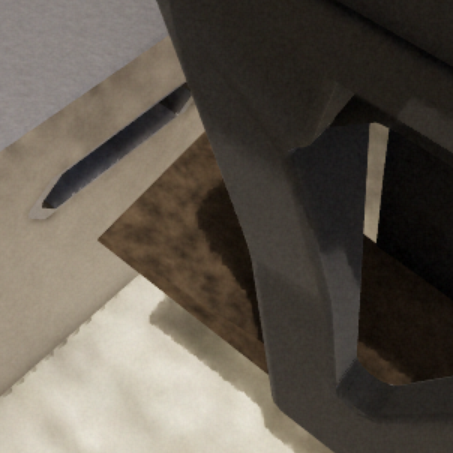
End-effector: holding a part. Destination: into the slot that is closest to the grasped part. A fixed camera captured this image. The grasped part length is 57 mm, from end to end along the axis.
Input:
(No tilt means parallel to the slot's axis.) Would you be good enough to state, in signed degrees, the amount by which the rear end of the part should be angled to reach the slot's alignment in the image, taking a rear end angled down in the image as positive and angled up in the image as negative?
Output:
-2°

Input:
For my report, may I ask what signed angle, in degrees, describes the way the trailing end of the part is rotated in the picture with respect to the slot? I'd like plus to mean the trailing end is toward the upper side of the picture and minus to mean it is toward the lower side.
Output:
-2°

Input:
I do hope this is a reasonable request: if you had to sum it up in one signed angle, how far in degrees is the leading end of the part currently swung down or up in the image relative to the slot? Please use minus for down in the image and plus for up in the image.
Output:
+2°

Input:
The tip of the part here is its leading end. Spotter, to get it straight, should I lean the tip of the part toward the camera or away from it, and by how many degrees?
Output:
Away from the camera, 11°

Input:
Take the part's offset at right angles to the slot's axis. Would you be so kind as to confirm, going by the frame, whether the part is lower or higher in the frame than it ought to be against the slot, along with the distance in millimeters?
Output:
Lower, 1 mm

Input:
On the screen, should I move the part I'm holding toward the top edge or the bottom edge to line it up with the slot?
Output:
top

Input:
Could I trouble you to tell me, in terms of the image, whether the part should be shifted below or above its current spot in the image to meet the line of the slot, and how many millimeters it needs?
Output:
Above, 1 mm
